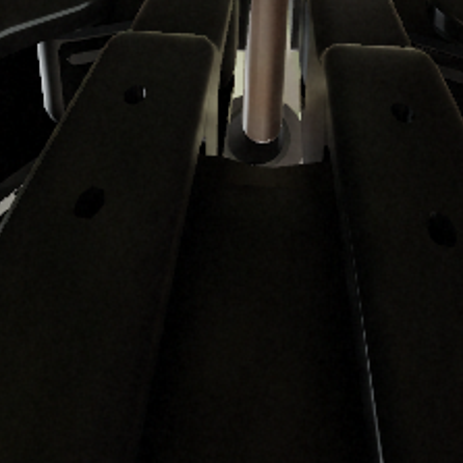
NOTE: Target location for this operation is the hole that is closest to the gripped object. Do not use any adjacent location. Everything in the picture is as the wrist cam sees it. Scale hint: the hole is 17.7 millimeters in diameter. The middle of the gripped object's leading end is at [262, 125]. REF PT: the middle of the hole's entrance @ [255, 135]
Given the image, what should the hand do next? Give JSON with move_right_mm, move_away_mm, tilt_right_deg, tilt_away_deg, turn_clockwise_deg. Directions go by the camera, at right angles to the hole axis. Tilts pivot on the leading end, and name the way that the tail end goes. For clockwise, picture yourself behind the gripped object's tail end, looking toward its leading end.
{"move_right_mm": -1.9, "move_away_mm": -1.1, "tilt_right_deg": -1, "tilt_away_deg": -1, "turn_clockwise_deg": 0}
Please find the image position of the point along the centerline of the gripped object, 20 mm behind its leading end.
[264, 69]
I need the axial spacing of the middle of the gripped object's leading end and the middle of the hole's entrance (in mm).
2.5
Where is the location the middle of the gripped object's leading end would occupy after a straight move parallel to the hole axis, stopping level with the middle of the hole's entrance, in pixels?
[262, 131]
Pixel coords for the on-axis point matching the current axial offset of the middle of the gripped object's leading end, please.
[255, 128]
